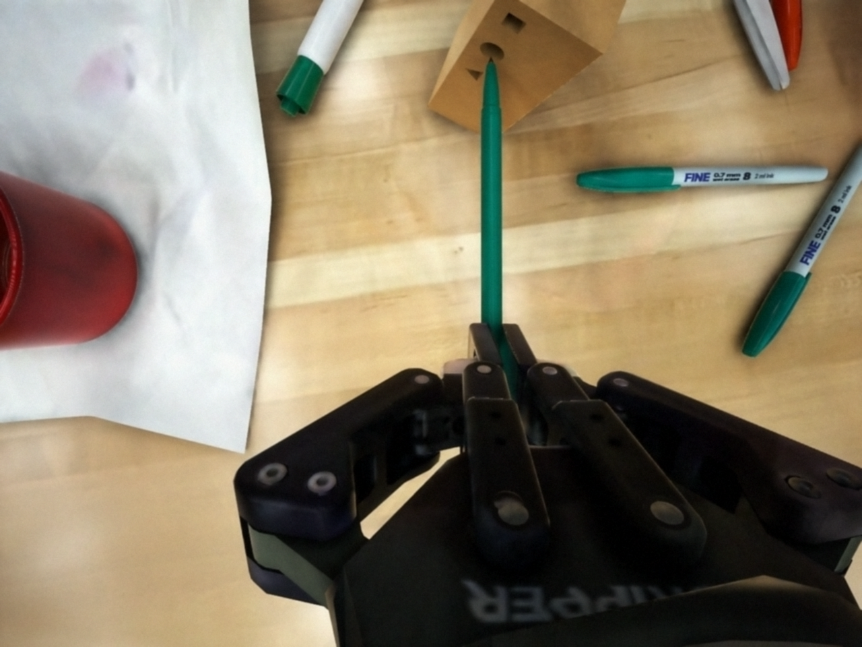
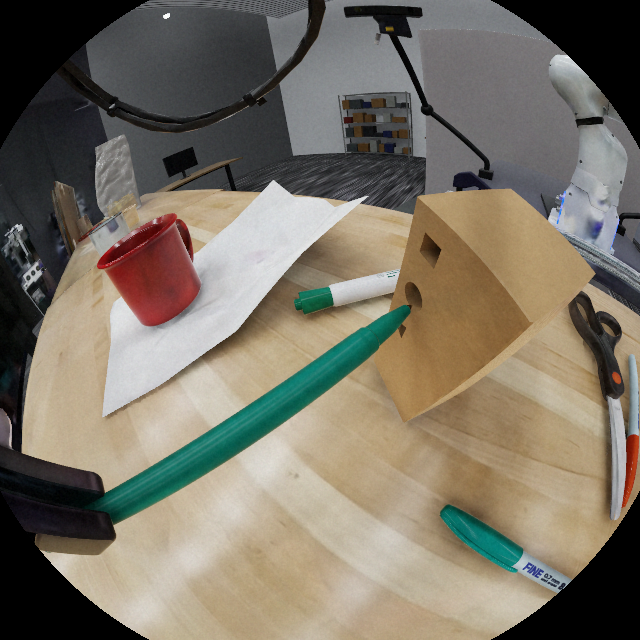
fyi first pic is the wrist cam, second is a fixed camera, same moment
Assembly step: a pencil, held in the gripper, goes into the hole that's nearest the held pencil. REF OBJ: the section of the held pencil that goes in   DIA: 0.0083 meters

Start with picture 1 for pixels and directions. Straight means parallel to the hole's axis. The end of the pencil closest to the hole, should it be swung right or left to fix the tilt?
It should be swung right.
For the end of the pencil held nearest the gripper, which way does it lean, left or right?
right
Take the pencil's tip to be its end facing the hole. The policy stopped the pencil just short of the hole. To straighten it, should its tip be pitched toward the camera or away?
Its tip should be pitched toward the camera.
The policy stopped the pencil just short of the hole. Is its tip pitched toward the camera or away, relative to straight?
Its tip is pitched away from the camera.
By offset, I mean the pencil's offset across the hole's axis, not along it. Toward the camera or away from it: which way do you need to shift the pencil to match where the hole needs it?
Toward
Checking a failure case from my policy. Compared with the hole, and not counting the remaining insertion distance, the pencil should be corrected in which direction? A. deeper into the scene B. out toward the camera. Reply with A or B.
B
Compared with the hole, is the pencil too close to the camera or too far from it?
Too far
